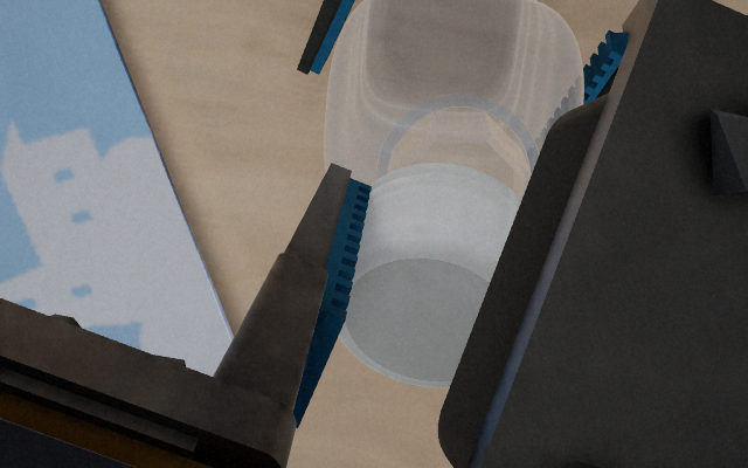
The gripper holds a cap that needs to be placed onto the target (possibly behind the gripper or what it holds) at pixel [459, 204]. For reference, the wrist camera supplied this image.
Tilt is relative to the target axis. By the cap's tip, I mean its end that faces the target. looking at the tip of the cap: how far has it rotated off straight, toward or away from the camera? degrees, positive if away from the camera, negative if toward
-17°
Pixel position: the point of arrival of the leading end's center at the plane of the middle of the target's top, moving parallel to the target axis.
(442, 213)
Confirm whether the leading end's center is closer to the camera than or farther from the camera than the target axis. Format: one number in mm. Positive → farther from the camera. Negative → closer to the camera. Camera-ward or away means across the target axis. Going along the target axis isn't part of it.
1.5
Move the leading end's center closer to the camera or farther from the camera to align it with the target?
closer
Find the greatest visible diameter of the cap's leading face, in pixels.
186 px
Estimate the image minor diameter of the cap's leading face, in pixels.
143 px
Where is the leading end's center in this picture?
(443, 234)
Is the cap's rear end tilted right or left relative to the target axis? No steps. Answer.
left
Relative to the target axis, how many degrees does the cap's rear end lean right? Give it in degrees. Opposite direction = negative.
-9
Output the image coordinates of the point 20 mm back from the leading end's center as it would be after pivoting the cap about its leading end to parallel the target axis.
(446, 282)
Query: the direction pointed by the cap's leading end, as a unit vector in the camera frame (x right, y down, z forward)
[0.17, -0.62, 0.76]
